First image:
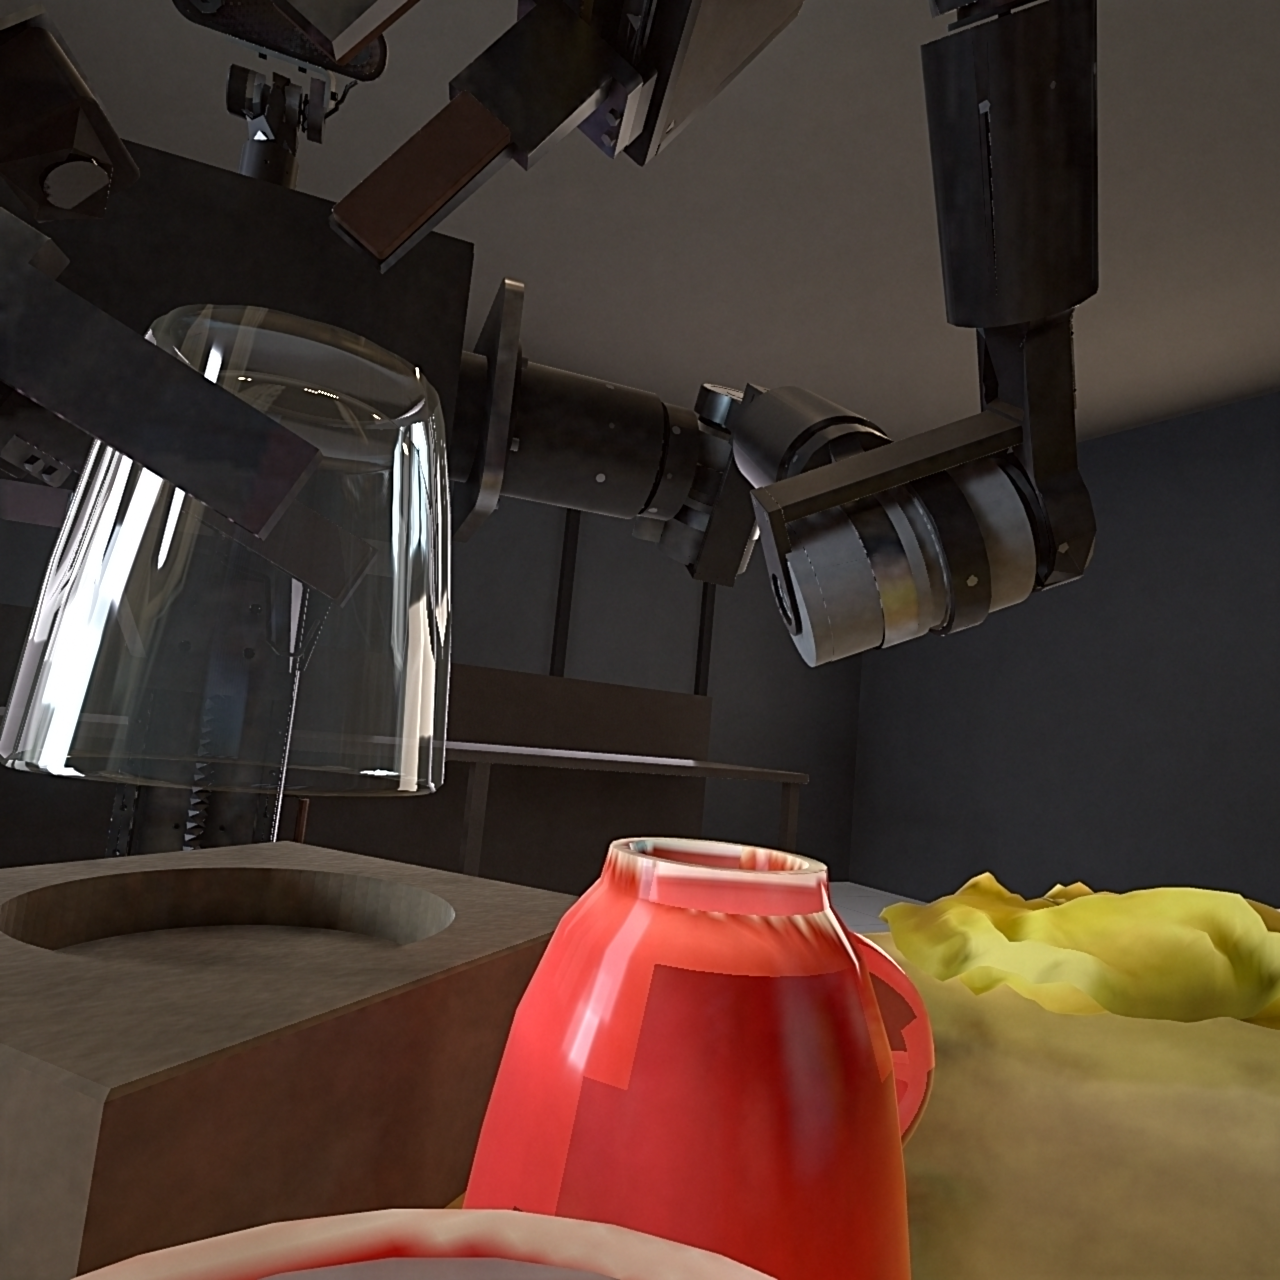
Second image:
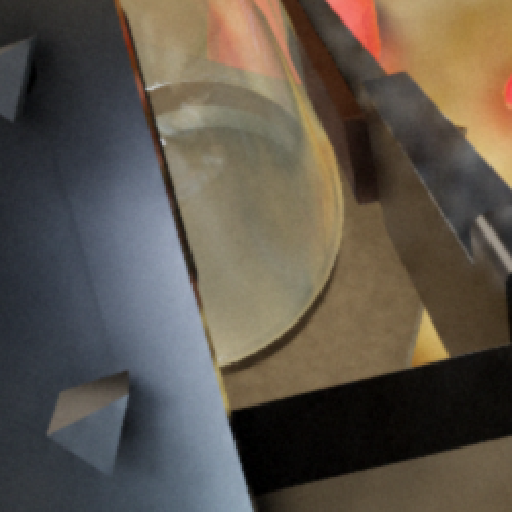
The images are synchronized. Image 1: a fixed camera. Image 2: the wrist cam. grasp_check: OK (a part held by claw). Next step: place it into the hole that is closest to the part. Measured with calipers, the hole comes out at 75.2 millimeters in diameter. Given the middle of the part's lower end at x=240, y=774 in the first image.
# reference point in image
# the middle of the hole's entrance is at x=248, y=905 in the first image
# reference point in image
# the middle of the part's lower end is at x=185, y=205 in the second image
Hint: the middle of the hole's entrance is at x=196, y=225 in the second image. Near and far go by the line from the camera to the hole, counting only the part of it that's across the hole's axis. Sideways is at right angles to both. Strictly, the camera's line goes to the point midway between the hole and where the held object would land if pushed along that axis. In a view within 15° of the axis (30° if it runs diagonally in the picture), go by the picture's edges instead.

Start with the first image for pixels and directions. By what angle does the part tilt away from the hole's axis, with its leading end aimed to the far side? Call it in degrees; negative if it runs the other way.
-1
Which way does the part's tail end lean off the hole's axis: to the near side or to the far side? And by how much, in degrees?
1 degree to the far side
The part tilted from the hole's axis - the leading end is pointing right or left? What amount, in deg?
1 degree left
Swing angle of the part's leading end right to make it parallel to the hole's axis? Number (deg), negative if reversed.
1
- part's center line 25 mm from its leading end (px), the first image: x=261, y=643
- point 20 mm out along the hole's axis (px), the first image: x=264, y=796
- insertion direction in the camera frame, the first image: [-0.09, 0.99, -0.12]
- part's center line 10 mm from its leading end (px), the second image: x=176, y=187
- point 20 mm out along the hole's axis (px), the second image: x=183, y=194
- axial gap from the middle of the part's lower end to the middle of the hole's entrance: 23.6 mm
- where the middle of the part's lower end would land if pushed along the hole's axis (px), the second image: x=201, y=241
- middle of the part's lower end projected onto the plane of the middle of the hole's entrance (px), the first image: x=221, y=904
